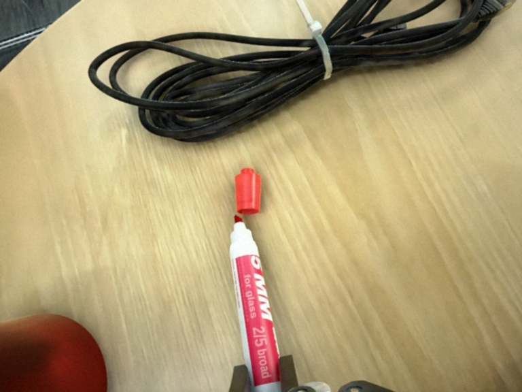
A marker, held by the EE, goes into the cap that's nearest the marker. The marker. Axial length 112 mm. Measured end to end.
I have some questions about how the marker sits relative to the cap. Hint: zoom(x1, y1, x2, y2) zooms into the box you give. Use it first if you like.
zoom(190, 190, 290, 290)
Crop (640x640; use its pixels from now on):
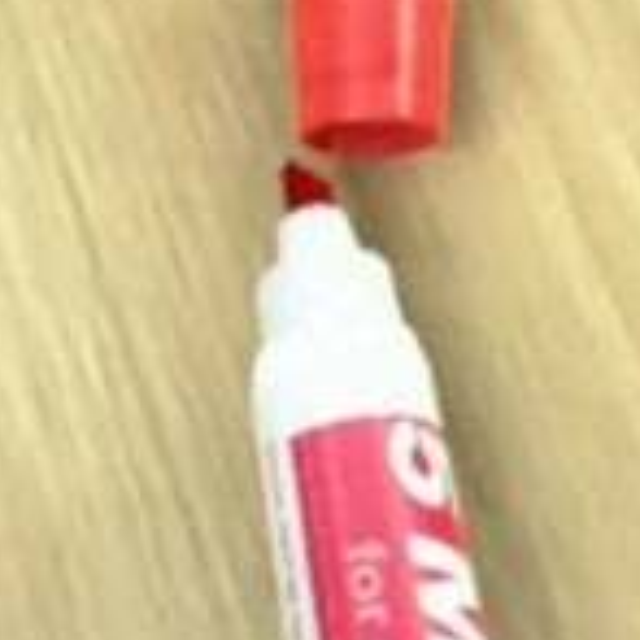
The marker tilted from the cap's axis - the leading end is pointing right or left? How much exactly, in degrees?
9° left
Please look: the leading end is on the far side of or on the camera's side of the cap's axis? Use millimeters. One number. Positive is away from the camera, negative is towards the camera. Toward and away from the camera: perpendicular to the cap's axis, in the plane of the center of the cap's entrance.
-3.1
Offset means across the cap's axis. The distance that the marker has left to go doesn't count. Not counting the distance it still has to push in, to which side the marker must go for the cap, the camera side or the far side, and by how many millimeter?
To the far side, 3.1 mm.
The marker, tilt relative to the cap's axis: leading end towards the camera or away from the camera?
away
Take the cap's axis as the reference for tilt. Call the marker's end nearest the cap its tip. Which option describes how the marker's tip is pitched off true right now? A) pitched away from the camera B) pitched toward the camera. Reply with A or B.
A
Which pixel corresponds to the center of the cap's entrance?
(369,139)
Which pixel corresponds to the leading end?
(295,166)
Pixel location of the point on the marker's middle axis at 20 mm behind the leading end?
(326,347)
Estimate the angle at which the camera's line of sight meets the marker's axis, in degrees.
59
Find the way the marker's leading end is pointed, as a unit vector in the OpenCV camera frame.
[-0.19, -0.81, 0.55]
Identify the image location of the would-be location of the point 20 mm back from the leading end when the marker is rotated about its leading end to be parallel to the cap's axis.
(294,368)
